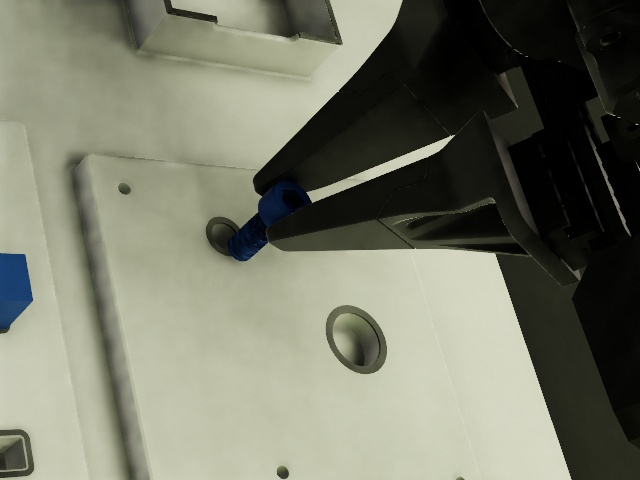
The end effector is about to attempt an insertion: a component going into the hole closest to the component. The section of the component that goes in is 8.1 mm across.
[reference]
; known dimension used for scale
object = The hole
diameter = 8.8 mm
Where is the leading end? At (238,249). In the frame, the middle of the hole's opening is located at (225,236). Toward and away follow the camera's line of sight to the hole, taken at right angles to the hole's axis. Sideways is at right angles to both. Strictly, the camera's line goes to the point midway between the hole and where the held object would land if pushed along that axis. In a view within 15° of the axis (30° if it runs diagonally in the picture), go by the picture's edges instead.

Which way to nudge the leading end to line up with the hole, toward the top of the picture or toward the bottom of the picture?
up
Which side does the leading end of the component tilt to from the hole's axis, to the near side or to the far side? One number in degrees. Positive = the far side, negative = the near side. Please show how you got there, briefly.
Leading end at (238,249)
20 mm back along its center line: (276,215)
If it were straight, that would be at (276,216)
The difference has a component of 0.6 px to the far side
At about 2.59 px/mm, that's 0.6 / 2.59 = 0.2 mm
Its tail end leans asin(0.2 / 20) = 1° that way, so its leading end points to the near side
Final answer: -1
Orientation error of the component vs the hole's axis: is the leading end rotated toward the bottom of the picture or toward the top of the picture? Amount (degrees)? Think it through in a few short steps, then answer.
Leading end at (238,249)
20 mm back along its center line: (276,215)
If it were straight, that would be at (276,216)
The difference has a component of 0.8 px toward the top of the picture
At about 3.69 px/mm, that's 0.8 / 3.69 = 0.2 mm
Its tail end leans asin(0.2 / 20) = 1° that way, so its leading end points toward the bottom of the picture
Final answer: down, 1 degree
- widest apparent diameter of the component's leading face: 29 px
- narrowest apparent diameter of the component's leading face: 21 px
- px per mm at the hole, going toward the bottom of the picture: 3.5
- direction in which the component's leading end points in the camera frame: [-0.56, 0.47, 0.68]
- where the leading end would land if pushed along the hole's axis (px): (236,251)
